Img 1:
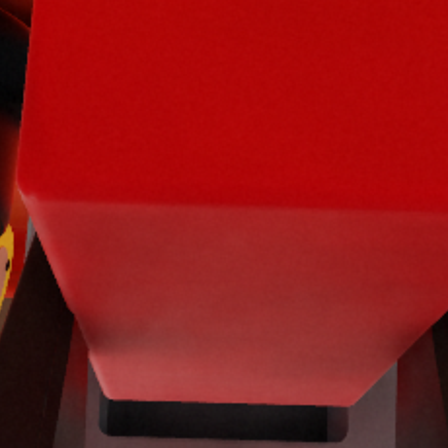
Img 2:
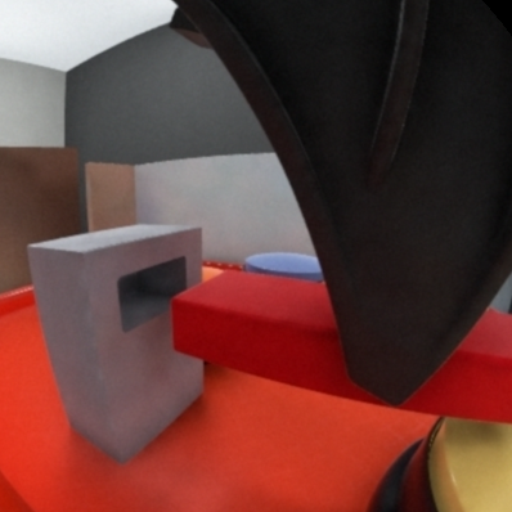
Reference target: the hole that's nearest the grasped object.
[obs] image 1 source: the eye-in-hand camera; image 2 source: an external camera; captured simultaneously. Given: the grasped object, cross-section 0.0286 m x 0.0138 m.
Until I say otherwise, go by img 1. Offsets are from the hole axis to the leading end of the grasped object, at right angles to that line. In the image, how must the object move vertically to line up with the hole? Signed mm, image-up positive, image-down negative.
-1.5 mm
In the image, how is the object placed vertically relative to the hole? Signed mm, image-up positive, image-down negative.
+1.5 mm
